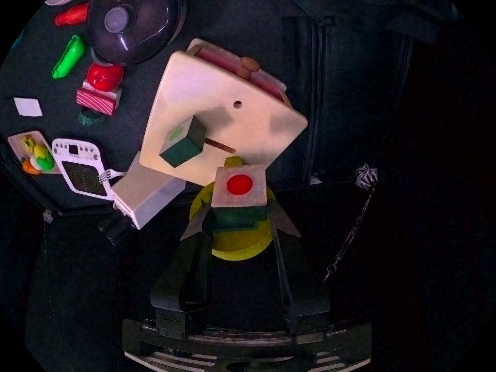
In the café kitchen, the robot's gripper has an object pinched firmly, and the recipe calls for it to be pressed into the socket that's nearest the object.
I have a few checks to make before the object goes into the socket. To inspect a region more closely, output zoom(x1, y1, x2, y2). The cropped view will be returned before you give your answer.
zoom(190, 150, 310, 270)
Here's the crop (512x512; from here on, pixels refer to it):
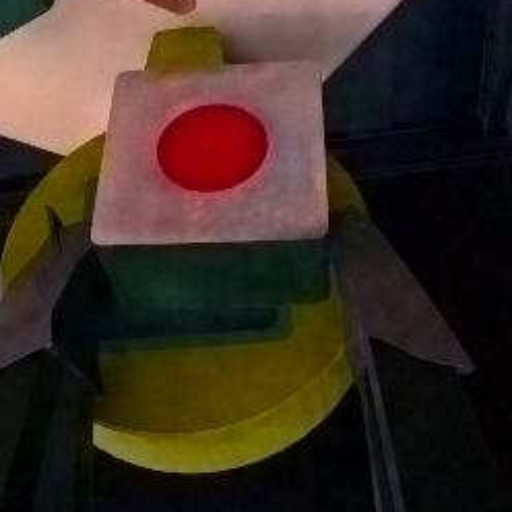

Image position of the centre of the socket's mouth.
(180, 252)

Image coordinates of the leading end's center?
(226, 218)

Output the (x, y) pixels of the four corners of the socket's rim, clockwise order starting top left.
(97, 185), (267, 170), (277, 328), (85, 340)

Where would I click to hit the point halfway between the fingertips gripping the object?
(217, 202)

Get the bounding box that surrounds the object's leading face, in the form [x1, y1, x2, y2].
[119, 136, 330, 309]

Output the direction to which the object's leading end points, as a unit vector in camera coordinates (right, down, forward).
[0.09, 0.62, 0.78]

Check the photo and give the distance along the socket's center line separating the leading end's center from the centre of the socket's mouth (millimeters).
21.6

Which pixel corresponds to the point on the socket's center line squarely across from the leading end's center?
(161, 192)

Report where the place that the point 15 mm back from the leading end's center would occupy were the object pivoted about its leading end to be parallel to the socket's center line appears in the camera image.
(216, 169)

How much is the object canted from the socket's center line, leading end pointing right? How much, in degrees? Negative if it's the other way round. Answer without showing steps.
0

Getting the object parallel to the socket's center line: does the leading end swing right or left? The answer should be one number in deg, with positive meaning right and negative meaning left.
0

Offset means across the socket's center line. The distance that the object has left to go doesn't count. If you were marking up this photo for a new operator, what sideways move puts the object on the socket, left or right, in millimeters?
Left, 10.5 mm

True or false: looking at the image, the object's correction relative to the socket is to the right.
False

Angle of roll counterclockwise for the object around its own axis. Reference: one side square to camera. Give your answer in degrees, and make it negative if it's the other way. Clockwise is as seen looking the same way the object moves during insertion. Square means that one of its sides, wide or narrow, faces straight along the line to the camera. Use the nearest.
-11

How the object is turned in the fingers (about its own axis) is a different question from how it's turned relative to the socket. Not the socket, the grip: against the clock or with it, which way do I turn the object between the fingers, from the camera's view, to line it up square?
against

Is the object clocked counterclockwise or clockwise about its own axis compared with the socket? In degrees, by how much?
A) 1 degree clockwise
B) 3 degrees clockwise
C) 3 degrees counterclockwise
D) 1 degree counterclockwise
B

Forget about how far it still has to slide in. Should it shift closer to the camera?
No

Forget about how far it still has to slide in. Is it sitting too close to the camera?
Yes
